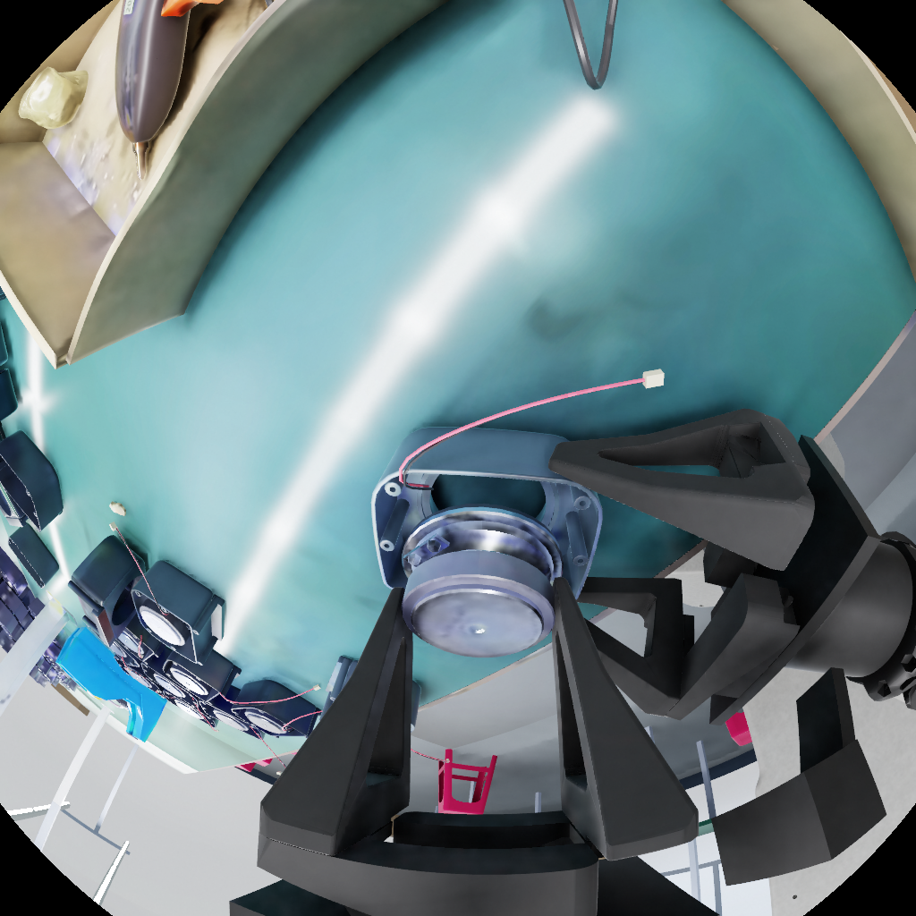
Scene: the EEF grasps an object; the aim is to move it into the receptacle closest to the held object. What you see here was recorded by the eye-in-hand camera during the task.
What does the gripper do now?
Swing the object's tail end 5° towards the camera, pivoting on its leading end. Then slide it straight in.
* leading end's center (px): x=482, y=562
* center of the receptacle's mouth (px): x=484, y=545
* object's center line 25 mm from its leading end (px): x=476, y=626
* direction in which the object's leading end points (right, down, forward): [0.11, -0.56, 0.82]
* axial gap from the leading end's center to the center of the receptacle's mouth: 0.0087 m
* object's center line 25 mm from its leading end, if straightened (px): x=476, y=622
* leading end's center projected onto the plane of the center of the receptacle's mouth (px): x=484, y=544
